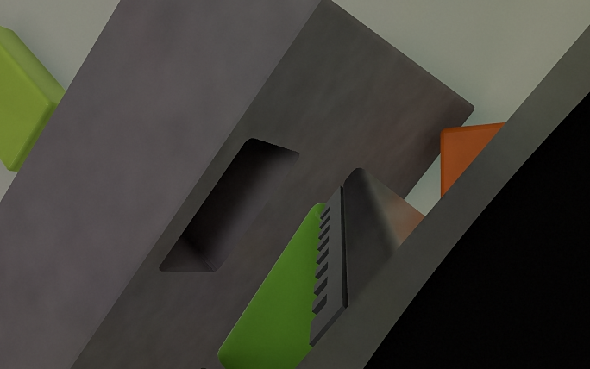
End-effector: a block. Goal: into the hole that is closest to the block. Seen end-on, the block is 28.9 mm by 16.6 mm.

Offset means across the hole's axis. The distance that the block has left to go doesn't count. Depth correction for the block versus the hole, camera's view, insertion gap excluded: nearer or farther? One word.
farther
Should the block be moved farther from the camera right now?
Yes
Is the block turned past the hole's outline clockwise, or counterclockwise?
counterclockwise
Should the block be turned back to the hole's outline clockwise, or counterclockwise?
clockwise
